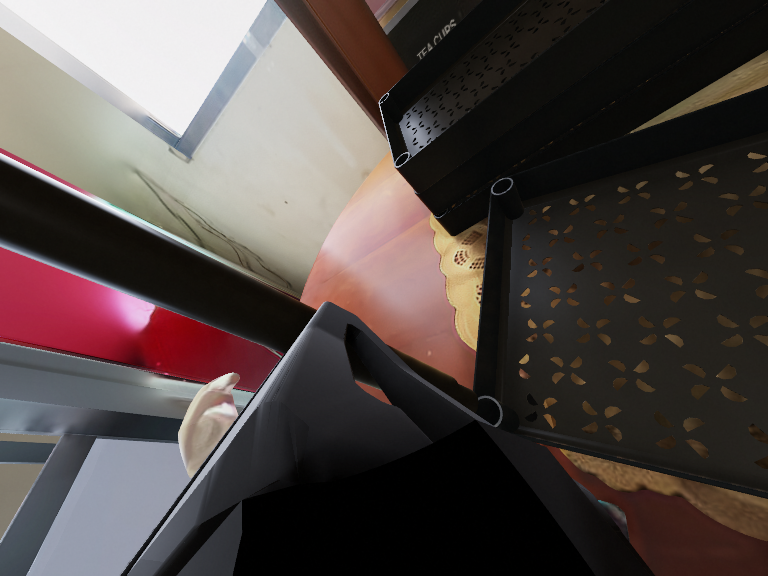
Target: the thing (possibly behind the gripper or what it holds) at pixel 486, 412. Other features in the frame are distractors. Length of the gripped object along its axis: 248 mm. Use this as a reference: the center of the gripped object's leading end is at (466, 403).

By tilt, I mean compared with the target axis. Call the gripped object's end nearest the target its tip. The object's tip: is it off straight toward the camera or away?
Toward, by 12°.

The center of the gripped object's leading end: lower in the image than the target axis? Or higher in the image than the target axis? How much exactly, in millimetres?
0.5 mm higher

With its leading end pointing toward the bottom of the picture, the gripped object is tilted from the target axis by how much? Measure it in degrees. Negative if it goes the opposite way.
1
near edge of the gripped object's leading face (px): (478, 407)
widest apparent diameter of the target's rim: 28 px
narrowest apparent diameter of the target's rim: 24 px
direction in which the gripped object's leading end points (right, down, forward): [0.74, 0.47, 0.49]
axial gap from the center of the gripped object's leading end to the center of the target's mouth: 26.2 mm
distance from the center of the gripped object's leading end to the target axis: 0.5 mm
